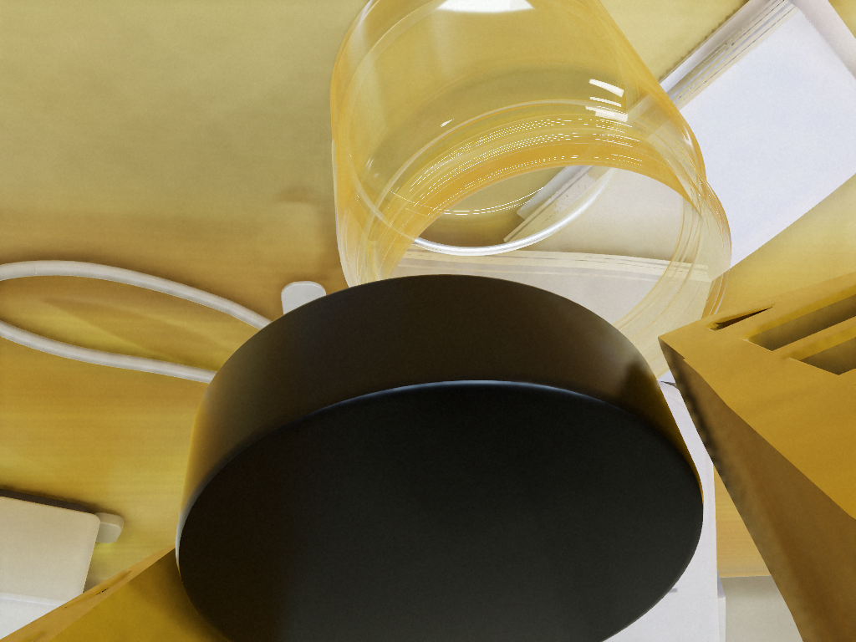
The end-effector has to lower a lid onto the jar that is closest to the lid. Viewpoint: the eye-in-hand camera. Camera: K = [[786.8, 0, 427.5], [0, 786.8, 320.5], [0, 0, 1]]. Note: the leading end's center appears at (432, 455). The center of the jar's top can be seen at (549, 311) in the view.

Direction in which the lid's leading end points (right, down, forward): [-0.10, -0.65, 0.76]
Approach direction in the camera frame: [-0.12, -0.68, 0.72]
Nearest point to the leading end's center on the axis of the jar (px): (586, 418)
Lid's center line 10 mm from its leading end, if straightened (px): (445, 537)
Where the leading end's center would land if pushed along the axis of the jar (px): (415, 344)
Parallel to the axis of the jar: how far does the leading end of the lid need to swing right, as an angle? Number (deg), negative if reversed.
-0.4
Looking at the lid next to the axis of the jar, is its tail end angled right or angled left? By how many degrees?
Left, 0.4°
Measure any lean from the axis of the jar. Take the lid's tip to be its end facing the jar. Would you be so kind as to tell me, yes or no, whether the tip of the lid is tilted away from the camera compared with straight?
Yes
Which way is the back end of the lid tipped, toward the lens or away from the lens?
Toward the lens
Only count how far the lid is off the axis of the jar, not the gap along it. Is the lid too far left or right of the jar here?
left
